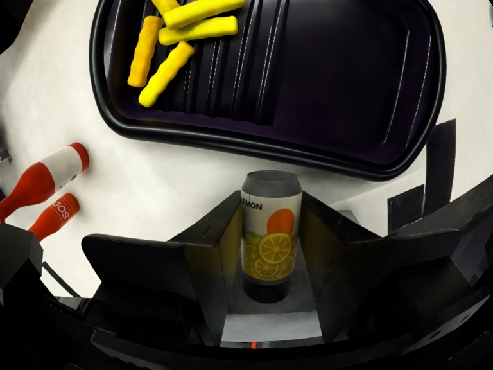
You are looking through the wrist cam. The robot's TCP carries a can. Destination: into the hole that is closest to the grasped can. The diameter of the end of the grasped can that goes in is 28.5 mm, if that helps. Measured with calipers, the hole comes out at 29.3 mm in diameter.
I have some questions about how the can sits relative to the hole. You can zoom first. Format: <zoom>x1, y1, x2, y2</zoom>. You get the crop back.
<zoom>160, 140, 370, 350</zoom>
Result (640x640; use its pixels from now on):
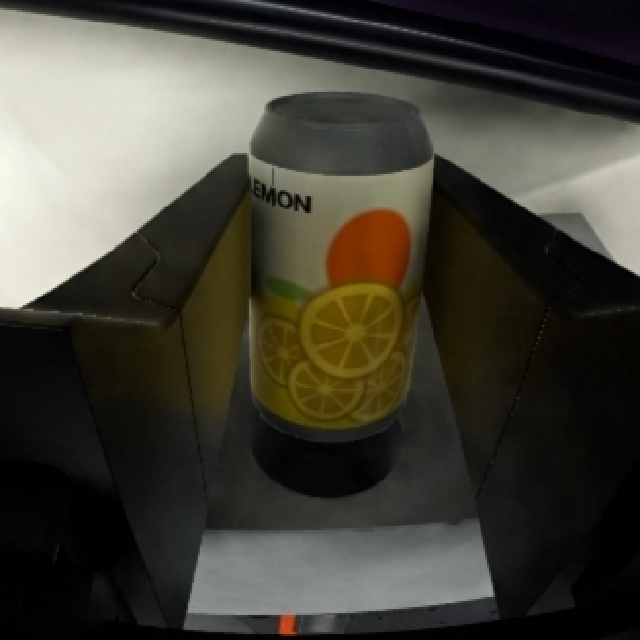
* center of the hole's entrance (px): (326, 433)
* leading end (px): (328, 394)
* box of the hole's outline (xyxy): [249, 376, 402, 498]
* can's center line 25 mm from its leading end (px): (335, 273)
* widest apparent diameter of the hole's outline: 154 px
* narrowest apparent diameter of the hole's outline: 121 px
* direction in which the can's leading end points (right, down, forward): [0.00, 0.97, 0.25]
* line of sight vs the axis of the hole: 37 deg
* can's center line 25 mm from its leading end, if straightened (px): (339, 292)

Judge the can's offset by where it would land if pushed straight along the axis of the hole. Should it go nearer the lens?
Yes

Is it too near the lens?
No

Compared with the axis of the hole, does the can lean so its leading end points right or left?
right

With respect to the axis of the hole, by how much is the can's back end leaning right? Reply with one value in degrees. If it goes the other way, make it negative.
-2

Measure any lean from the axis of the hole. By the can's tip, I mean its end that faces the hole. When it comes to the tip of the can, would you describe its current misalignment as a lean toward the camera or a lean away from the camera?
Toward
